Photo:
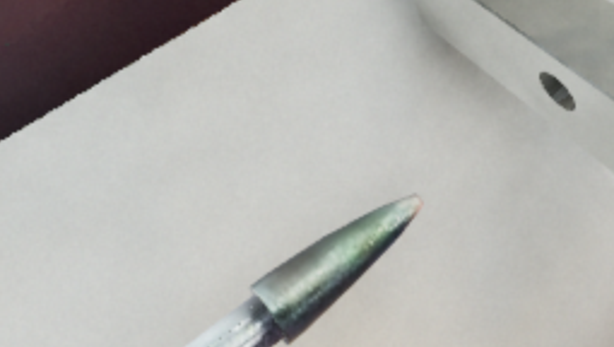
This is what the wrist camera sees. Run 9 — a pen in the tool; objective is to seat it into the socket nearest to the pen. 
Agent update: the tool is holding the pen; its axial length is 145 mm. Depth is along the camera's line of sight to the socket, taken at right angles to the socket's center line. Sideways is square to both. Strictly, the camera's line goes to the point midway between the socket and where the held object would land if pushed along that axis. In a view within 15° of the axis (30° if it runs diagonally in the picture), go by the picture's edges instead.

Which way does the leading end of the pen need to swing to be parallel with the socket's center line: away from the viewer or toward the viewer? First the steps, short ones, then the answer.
If it were straight, the pen would be seen about 79° from end-on
It's seen about 71° from end-on
Its back end leans 79 - 71 = 8° toward the viewer, so its leading end points away from the viewer
Final answer: Toward
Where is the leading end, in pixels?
x=419, y=199
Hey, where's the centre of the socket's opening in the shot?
x=557, y=91
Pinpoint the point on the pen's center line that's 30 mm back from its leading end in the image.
x=265, y=321
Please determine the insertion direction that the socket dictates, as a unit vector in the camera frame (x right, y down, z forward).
[0.78, -0.55, 0.30]
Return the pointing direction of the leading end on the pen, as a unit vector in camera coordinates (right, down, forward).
[0.77, -0.48, 0.42]
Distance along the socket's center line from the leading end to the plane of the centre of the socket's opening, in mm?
29.9 mm
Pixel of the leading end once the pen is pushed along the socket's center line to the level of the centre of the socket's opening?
x=552, y=88
